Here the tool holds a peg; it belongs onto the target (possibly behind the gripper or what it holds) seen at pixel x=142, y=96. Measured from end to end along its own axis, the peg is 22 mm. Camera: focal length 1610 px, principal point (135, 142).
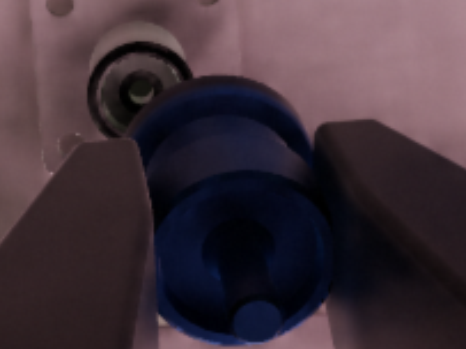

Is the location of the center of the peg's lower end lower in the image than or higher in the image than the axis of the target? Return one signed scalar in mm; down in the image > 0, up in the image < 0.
4.0
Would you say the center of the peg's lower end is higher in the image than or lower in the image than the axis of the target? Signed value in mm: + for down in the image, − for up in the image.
4.0
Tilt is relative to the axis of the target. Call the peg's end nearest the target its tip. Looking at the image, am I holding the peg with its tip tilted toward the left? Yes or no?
Yes
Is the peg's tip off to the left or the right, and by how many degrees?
The left, 3°
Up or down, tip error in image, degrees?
Up 15°
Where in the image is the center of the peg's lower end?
(214, 161)
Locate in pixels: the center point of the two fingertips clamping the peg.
(207, 202)
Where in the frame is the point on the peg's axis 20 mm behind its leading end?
(252, 303)
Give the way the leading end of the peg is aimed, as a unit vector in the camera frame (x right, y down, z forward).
[-0.07, -0.43, 0.90]
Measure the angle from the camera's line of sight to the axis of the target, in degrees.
9°
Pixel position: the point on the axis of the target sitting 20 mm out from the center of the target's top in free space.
(148, 145)
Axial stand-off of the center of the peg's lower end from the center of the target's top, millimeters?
Hard to tell from nearly end-on: about 3 to 17 mm. A side view would help.
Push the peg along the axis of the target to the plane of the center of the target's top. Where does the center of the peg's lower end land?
(209, 148)
